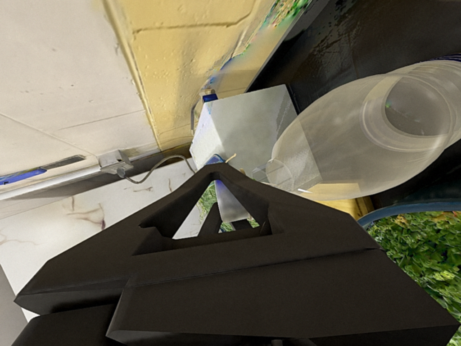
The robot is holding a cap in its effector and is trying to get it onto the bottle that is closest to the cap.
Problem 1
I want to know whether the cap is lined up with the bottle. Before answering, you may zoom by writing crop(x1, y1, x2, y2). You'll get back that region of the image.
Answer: crop(200, 140, 300, 240)
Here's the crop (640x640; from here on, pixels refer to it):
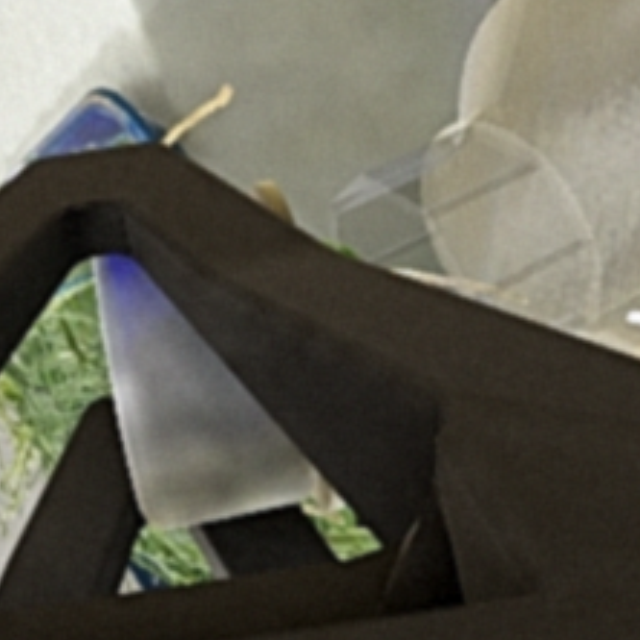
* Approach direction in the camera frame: [0.86, -0.37, 0.35]
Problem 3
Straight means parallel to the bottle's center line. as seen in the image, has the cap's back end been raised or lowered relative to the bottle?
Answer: it's been raised.
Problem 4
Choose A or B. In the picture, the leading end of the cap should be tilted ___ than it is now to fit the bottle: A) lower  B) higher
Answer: B
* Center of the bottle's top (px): [399, 289]
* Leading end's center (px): [300, 341]
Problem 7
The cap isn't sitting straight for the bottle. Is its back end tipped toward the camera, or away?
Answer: Away
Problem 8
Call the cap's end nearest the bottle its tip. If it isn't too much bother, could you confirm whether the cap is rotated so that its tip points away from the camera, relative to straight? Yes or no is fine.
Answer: No
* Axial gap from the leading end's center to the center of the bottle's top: 13 mm
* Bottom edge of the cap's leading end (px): [337, 508]
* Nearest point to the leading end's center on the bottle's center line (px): [298, 339]
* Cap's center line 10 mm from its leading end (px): [202, 361]
